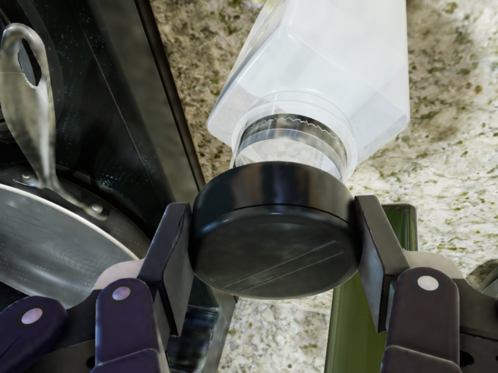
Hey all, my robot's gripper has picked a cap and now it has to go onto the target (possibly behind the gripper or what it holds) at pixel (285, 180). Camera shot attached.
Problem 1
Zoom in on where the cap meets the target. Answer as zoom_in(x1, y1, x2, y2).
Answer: zoom_in(150, 40, 450, 340)
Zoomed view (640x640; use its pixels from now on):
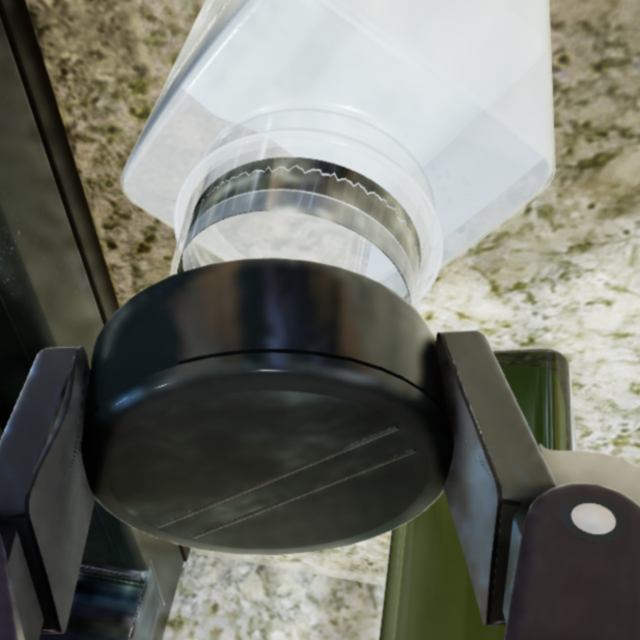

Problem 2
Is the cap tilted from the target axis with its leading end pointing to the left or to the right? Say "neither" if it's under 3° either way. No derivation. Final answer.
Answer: left

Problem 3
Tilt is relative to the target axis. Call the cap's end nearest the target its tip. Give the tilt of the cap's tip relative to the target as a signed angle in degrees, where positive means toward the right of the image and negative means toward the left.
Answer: -13°

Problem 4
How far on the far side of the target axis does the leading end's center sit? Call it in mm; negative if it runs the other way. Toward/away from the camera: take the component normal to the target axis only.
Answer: -14

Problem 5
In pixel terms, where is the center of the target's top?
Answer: x=290, y=300

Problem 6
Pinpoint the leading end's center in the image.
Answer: x=263, y=372

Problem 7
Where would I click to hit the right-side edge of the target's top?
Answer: x=414, y=331

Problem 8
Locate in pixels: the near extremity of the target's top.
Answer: x=313, y=208

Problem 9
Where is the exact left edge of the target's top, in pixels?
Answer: x=169, y=270

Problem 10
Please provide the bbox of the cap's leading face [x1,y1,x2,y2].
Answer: [93, 255, 436, 458]

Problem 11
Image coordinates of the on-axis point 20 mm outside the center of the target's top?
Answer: x=270, y=380

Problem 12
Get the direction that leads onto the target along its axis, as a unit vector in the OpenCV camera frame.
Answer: [0.24, -0.73, 0.64]

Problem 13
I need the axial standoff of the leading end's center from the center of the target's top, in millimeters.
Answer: 29 mm

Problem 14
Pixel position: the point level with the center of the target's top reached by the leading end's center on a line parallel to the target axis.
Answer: x=294, y=249

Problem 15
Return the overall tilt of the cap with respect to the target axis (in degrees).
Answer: 13°
